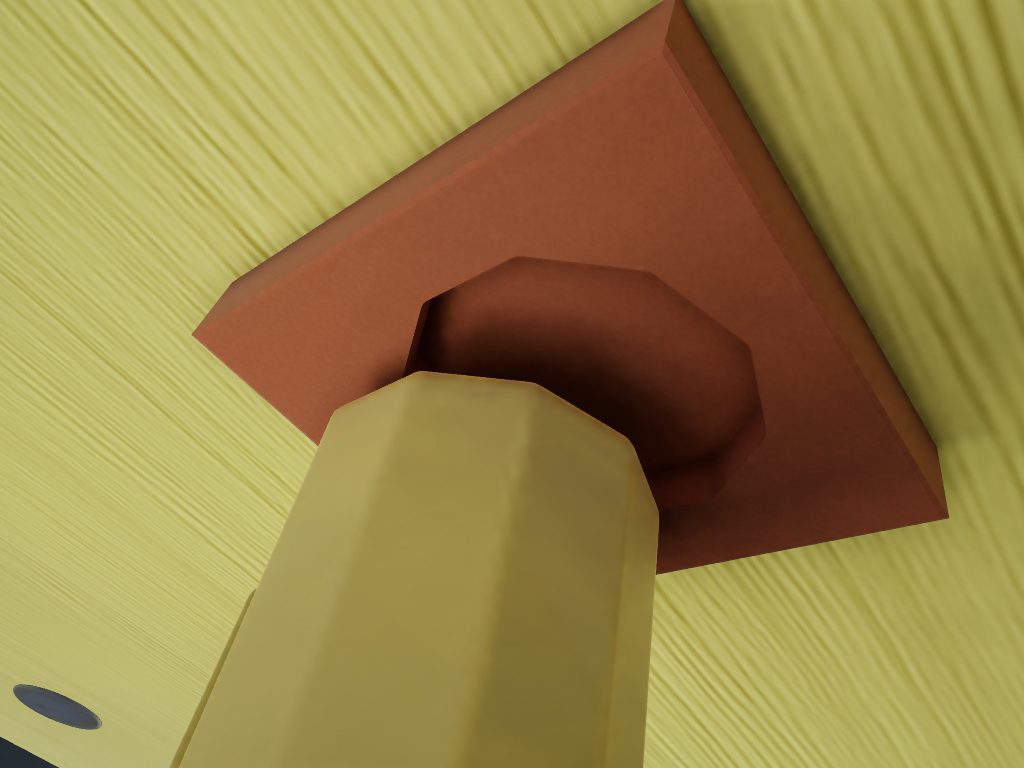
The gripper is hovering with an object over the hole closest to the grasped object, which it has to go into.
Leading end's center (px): (488, 481)
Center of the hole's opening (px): (576, 406)
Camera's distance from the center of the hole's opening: 18.1 cm
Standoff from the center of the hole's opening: 9 mm
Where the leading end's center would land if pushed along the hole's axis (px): (497, 454)
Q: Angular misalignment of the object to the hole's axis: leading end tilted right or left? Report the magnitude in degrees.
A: 4° left
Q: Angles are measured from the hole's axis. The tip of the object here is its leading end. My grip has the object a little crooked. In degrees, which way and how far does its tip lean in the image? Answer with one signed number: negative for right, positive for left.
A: 4°
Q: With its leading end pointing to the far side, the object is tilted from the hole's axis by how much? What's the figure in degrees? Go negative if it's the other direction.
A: -1
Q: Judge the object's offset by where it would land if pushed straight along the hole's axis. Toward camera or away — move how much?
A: 25 mm toward the camera.
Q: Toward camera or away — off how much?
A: 25 mm away from the camera.
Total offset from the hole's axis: 29 mm
